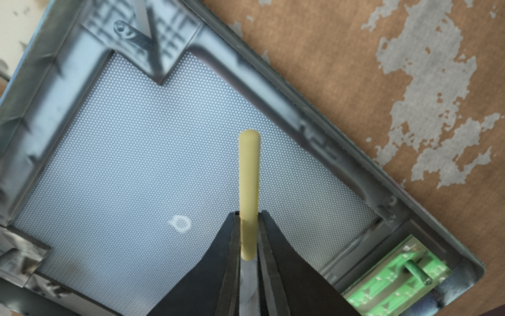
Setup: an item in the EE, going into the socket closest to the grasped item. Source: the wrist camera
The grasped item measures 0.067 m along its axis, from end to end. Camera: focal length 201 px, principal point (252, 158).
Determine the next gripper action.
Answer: Move the item 8 mm to the left. Then push it straight in.
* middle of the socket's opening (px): (232, 277)
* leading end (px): (248, 256)
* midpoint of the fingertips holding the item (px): (248, 221)
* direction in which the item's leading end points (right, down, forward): [-0.02, 0.88, 0.48]
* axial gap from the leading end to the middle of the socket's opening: 19 mm
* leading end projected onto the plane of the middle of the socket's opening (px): (247, 278)
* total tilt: 1°
